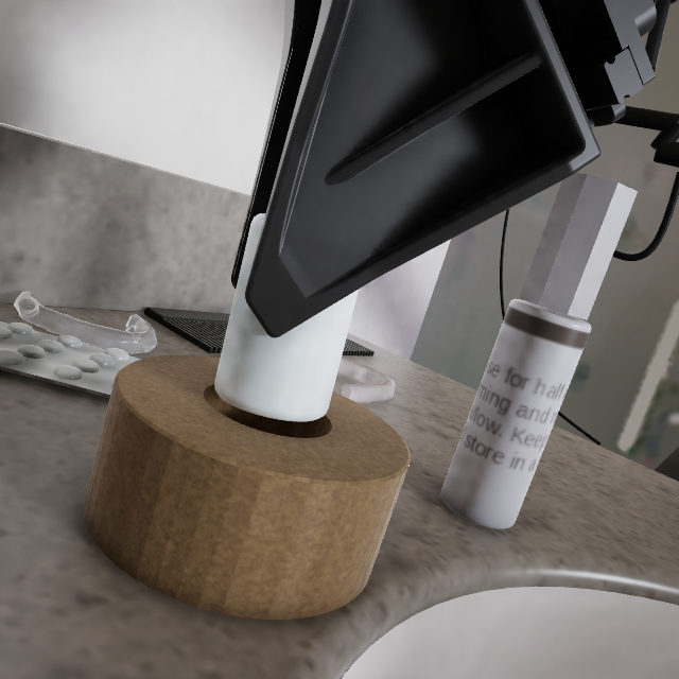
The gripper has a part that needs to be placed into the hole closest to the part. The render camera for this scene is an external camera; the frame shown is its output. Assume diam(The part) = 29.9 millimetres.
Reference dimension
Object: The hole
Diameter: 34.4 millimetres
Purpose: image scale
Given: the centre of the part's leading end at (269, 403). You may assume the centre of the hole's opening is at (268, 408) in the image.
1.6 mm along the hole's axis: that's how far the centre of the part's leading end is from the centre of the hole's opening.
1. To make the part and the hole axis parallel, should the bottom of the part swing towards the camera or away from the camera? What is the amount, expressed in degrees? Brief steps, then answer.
If it were straight, the part would be seen about 72° from end-on
It's seen about 75° from end-on
Its rear end leans 75 - 72 = 3° away from the camera, so its bottom points towards the camera
Answer: Away, 3°
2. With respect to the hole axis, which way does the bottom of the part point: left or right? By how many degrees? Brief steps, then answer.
Bottom at (269, 403)
10 mm back along its center line: (278, 366)
If it were straight, that would be at (280, 367)
The difference has a component of 2.1 px left
At about 3.91 px/mm, that's 2.1 / 3.91 = 0.5 mm
Its rear end leans asin(0.5 / 10) = 3° that way, so its bottom points right
Answer: Right, 3°
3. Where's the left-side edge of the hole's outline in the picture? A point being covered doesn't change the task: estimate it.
(204, 389)
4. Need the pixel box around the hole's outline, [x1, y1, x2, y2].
[203, 382, 332, 437]
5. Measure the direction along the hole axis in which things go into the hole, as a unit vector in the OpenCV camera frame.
[-0.30, 0.94, 0.19]
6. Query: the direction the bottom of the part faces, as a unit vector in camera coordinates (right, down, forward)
[-0.25, 0.96, 0.14]
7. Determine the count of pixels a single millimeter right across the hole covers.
3.8
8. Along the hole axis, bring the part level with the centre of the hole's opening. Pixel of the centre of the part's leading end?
(268, 409)
